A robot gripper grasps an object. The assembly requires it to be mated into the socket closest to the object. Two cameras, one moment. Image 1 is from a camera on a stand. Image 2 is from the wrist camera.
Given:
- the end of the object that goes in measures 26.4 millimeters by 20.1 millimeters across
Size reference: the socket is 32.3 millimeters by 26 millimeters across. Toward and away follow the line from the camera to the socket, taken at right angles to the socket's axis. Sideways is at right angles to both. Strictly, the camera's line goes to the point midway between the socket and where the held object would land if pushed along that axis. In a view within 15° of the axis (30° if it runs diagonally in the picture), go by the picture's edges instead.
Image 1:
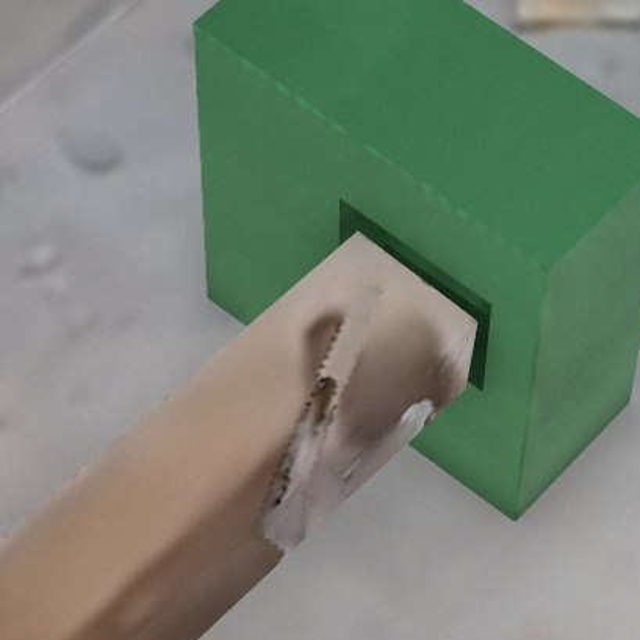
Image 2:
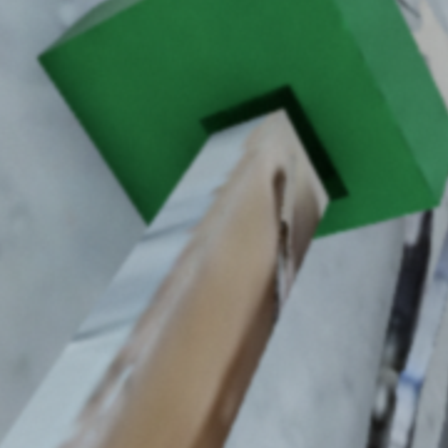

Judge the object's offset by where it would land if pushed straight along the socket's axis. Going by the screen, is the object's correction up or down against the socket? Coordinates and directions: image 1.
The correction is up on the screen.

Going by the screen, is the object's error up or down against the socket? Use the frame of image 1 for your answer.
The error is down on the screen.

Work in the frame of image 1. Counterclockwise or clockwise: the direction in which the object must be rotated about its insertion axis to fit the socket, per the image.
counterclockwise

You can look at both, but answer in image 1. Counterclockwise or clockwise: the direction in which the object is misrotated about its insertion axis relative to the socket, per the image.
clockwise

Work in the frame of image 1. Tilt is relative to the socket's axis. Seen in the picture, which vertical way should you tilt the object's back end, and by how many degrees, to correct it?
Down, 3°

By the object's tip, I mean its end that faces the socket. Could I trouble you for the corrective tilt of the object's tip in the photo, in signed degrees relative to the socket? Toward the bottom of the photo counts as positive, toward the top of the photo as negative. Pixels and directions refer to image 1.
-3°

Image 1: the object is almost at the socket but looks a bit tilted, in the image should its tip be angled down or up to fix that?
its tip should be angled up.
